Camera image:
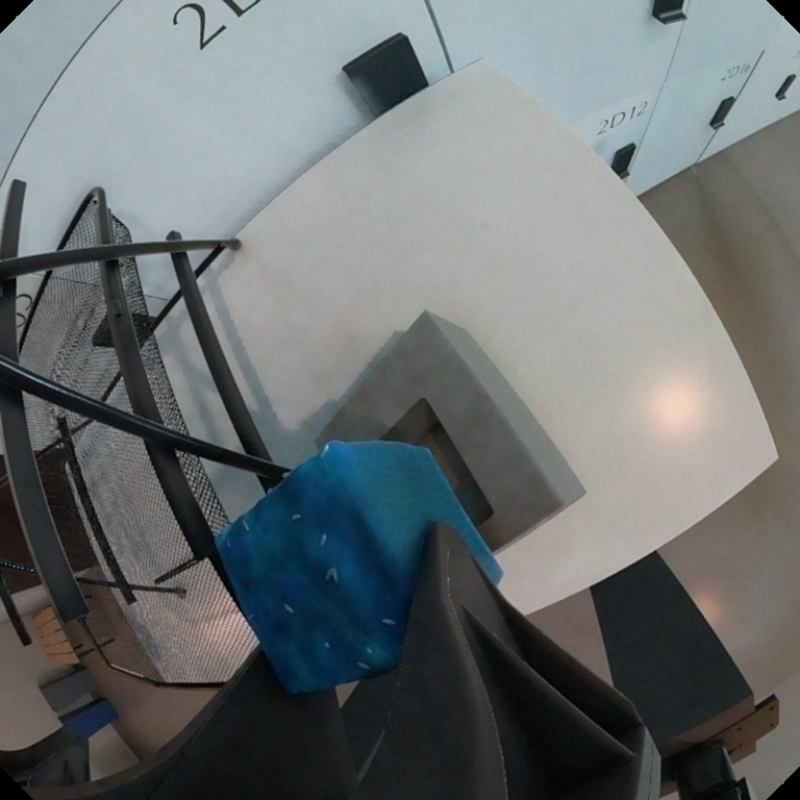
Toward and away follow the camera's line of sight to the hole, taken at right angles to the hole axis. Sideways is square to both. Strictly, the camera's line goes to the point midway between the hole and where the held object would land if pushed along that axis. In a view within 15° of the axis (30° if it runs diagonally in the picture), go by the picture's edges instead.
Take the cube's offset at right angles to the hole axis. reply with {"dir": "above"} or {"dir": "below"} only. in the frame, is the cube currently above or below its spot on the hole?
{"dir": "below"}
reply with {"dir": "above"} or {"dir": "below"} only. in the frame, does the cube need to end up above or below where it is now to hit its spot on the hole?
{"dir": "above"}
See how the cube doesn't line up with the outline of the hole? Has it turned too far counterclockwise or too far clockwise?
clockwise
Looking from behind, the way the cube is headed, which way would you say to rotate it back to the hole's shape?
Counterclockwise.
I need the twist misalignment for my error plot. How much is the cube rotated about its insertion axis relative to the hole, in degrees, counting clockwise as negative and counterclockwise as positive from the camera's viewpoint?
-3°
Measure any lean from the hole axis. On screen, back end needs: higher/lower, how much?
Higher, 3°
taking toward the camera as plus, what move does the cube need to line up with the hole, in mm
-6.2 mm
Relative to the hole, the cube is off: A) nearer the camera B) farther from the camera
A
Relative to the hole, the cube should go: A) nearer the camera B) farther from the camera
B
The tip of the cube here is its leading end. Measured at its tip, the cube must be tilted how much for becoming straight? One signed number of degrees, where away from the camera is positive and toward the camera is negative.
-14°
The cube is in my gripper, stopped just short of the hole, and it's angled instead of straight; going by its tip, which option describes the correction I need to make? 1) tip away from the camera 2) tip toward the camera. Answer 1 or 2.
2
